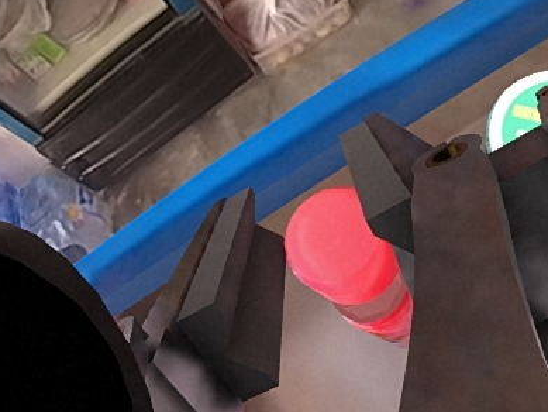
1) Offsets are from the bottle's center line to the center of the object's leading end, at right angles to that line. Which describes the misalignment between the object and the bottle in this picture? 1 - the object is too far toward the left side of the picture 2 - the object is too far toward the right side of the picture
2
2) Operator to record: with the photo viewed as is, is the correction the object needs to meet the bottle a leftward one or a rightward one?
Leftward
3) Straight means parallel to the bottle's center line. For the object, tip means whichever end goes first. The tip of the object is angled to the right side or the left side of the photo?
It is angled to the left side.
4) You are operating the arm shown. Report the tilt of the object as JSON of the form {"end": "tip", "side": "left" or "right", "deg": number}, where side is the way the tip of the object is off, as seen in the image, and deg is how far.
{"end": "tip", "side": "left", "deg": 2}
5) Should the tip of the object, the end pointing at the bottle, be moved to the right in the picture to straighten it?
Yes
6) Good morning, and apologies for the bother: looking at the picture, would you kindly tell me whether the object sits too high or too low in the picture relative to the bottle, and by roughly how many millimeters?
Too high, by 2.7 mm
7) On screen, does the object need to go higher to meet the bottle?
No
